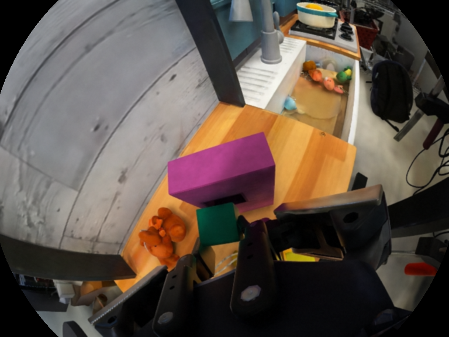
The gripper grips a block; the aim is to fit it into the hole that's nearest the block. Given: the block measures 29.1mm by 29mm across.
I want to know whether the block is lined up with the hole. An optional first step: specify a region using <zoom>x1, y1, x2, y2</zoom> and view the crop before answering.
<zoom>150, 160, 260, 270</zoom>
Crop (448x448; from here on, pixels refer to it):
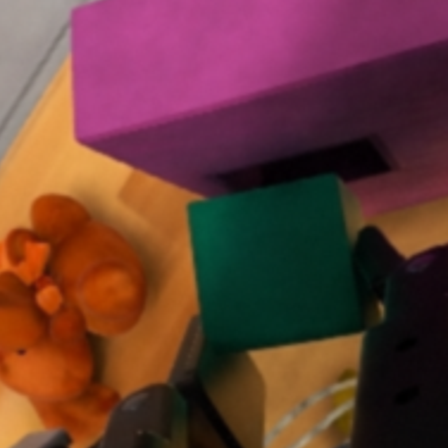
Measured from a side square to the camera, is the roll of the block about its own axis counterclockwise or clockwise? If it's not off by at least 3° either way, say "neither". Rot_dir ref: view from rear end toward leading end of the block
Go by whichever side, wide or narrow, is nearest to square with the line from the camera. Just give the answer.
Counterclockwise
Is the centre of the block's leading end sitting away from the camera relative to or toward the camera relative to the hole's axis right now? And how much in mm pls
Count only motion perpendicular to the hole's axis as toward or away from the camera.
Toward, 0.7 mm
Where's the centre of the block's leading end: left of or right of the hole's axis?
Left
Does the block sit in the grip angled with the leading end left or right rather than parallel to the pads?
Right
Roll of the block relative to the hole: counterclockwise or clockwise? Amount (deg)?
Clockwise, 3°
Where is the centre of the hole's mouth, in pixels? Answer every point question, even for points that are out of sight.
(310,173)
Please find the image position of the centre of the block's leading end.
(279,201)
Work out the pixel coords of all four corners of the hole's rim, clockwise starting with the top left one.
(214,176), (367,138), (392,170), (265,200)
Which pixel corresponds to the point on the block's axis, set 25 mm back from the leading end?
(298,323)
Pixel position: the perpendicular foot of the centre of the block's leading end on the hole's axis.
(314,196)
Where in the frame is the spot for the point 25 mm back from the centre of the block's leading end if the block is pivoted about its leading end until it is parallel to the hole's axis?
(300,322)
